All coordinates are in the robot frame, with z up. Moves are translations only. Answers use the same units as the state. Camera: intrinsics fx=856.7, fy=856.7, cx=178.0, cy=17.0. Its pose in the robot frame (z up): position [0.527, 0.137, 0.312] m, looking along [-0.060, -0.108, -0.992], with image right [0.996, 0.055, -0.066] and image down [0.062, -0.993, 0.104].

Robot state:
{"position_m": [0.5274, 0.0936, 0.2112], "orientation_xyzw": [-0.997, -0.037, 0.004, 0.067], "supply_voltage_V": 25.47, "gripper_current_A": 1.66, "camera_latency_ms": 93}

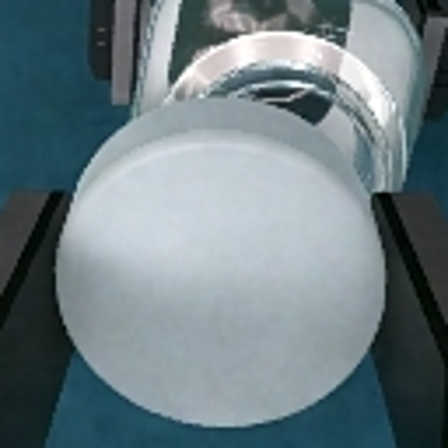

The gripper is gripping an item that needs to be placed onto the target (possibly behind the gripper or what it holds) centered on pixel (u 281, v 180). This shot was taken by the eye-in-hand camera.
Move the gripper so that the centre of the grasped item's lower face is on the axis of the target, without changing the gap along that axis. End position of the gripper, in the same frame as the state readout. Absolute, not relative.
[0.5366, 0.0942, 0.2112]

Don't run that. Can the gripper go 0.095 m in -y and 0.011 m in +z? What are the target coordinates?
[0.5274, -0.0014, 0.2222]

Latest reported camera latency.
93 ms
